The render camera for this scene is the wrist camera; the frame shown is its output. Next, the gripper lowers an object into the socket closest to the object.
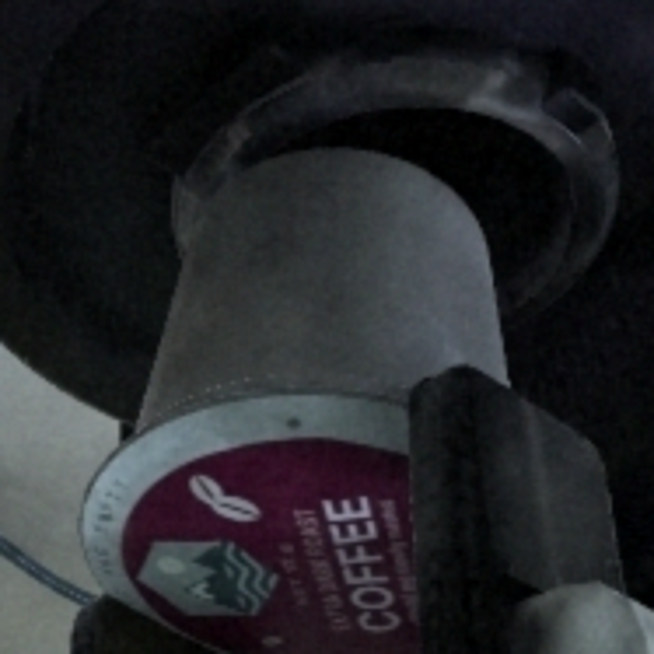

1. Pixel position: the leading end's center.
(338, 263)
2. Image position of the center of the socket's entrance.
(400, 240)
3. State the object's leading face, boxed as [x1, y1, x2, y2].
[190, 143, 489, 366]
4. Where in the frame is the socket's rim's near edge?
(388, 109)
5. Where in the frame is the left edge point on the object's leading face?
(191, 270)
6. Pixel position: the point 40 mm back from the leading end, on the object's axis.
(322, 519)
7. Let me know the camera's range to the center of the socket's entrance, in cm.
18.8 cm
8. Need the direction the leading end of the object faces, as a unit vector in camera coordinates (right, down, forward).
[0.04, -0.74, 0.68]
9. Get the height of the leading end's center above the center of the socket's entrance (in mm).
5.3 mm
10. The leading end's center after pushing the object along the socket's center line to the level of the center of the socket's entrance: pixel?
(335, 231)
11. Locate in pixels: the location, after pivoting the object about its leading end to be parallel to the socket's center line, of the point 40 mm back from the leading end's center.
(367, 544)
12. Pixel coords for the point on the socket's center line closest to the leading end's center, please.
(404, 272)
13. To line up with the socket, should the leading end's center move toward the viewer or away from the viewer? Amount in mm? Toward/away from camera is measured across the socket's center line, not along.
Away, 3.2 mm
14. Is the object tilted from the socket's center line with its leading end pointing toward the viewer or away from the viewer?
Away
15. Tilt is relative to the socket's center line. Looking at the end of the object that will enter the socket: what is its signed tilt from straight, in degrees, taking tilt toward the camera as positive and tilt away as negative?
-8°
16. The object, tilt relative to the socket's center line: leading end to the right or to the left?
Right
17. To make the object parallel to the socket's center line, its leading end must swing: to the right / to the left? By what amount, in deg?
Left, 6°
